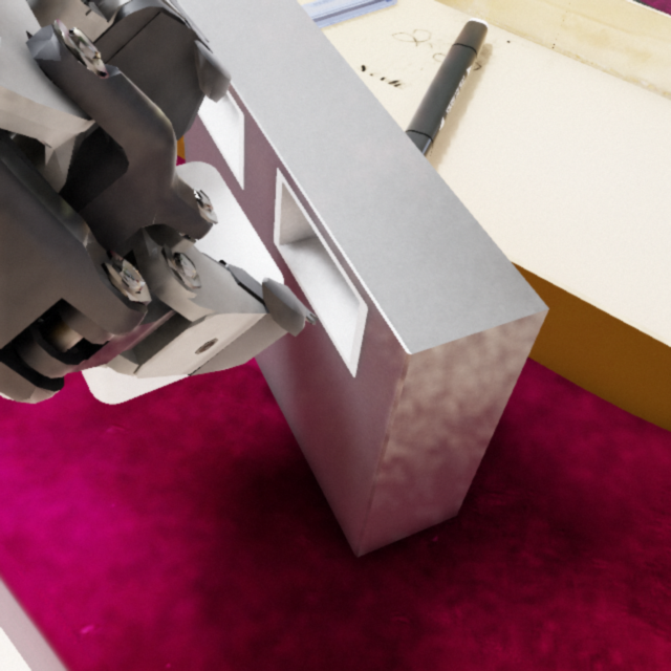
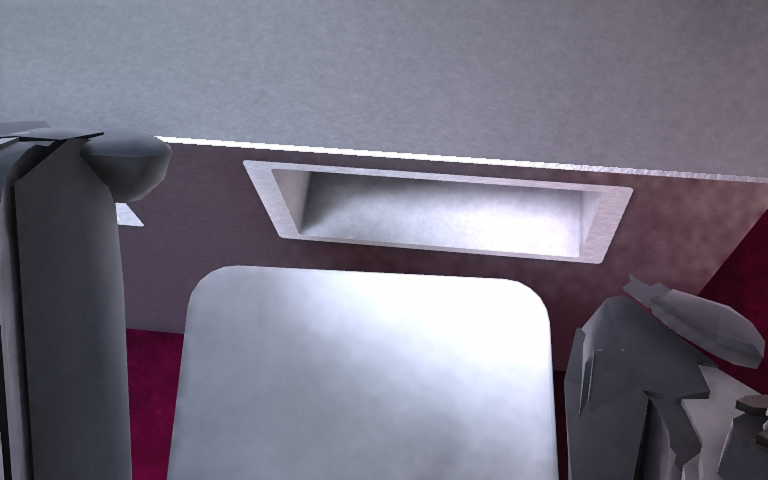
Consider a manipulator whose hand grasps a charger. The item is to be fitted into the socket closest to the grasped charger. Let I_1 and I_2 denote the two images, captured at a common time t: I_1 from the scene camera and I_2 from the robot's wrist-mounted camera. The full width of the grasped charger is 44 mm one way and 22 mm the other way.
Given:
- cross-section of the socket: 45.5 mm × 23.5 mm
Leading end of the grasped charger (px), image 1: (245, 248)
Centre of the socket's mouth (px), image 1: (315, 270)
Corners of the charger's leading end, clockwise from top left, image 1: (212, 160), (289, 284), (278, 334), (208, 217)
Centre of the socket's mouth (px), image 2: (434, 215)
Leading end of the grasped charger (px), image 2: (367, 299)
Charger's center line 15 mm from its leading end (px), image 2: (363, 410)
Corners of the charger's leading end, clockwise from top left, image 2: (207, 262), (534, 278), (498, 329), (224, 317)
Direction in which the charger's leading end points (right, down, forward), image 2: [0.02, -0.92, 0.39]
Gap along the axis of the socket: 16 mm
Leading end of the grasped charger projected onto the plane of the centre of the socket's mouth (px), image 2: (382, 191)
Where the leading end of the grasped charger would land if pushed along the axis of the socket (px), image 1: (305, 232)

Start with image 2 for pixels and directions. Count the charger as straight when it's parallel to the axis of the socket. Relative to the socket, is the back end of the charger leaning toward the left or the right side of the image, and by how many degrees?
Toward the right side, 5.6 degrees

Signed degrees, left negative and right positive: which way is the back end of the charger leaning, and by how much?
+5.6°

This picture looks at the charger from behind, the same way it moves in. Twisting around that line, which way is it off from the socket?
Clockwise.

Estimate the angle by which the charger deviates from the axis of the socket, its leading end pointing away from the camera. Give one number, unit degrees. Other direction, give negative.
+0.6

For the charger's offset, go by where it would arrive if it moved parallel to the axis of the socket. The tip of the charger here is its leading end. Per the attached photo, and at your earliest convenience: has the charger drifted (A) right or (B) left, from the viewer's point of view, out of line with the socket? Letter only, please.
B

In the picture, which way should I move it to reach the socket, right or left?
right

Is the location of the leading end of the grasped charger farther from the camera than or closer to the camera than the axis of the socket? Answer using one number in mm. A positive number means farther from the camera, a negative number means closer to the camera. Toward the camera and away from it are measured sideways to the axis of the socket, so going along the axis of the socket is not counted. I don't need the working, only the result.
-6

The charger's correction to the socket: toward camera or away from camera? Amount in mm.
Away from camera, 6 mm.

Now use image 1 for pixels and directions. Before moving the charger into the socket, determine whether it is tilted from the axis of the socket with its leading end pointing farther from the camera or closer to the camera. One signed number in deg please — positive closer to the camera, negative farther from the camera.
-3.8

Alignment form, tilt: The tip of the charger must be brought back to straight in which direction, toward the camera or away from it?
The tip must be brought back 3.8° toward the camera.
